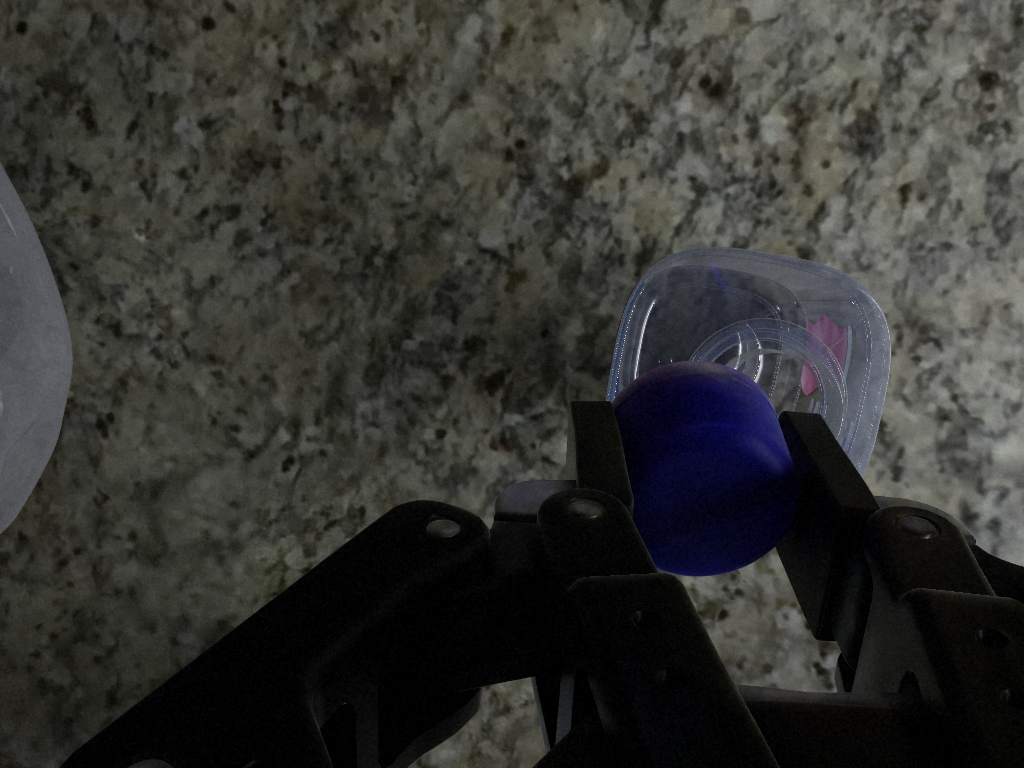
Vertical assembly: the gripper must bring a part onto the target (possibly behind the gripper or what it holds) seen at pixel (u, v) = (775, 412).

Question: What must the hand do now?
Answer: Swing the part's tail end 5 degrees to the left and 24 degrees toward the top of the picture, pivoting on its leading end. Shift the part 16.2 mm to the right and 3.6 mm toward the top of the picture. Then guide it straight on.
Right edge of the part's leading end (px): (776, 434)
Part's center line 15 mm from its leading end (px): (699, 486)
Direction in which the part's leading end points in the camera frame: [0.03, -0.49, 0.87]
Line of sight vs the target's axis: 11 degrees
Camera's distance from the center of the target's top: 18.3 cm
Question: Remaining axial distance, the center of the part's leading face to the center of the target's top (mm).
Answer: Unclear from nearly end-on: probably 0 to 14 mm. A look from the side would help.
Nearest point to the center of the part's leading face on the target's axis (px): (782, 418)
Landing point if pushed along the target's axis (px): (685, 429)
